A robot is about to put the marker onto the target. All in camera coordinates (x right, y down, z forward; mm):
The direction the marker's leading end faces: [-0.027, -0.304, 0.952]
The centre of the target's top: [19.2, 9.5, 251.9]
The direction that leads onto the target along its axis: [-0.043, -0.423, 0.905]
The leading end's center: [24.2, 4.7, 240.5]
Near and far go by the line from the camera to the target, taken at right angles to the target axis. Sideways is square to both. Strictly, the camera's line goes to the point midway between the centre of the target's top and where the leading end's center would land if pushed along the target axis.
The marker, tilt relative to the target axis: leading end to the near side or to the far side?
Far side
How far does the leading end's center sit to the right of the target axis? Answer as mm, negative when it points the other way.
7.0
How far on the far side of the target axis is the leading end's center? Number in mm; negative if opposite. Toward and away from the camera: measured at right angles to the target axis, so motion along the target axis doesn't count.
-7.6
